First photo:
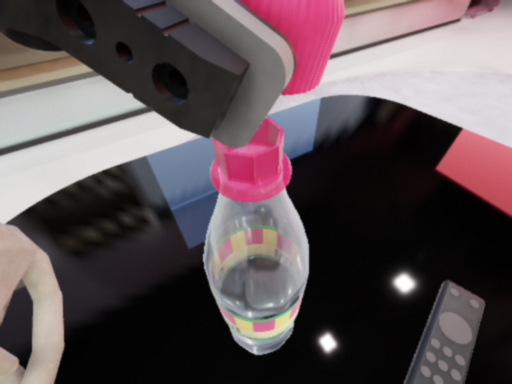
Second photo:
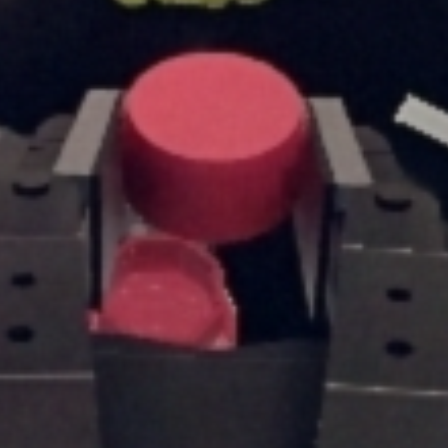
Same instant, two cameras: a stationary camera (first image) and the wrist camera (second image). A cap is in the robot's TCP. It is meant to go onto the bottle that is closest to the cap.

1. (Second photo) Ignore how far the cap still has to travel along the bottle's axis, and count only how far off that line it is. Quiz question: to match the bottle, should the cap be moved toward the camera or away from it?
Toward it

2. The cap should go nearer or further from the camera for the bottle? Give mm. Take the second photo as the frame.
Nearer, 7.8 mm.

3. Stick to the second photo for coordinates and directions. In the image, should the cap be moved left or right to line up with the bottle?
Left

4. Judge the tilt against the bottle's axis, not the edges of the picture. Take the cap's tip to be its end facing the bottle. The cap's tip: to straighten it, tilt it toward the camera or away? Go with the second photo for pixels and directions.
Away, by 11°.

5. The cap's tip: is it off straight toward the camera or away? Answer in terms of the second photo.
Toward, by 11°.

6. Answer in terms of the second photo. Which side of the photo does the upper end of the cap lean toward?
The left.

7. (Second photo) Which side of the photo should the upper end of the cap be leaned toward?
The right.

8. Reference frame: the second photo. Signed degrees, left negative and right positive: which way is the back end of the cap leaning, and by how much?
-4°
